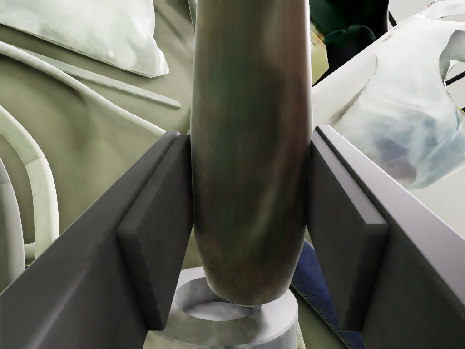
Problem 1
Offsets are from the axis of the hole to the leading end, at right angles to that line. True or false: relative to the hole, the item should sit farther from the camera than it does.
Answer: True
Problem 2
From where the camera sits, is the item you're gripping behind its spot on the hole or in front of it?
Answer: In front
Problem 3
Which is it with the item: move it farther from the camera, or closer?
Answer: Move it farther from the camera, 3.2 mm.
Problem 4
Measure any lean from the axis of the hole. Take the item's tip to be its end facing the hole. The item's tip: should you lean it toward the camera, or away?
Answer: toward
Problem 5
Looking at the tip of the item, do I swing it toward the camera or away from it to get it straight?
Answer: Toward
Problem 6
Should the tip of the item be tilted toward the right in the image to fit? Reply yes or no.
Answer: no
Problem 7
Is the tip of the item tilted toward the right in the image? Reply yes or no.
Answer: yes
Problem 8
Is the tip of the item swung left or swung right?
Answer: It's swung right.
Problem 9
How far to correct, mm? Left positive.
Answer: 9.1 mm
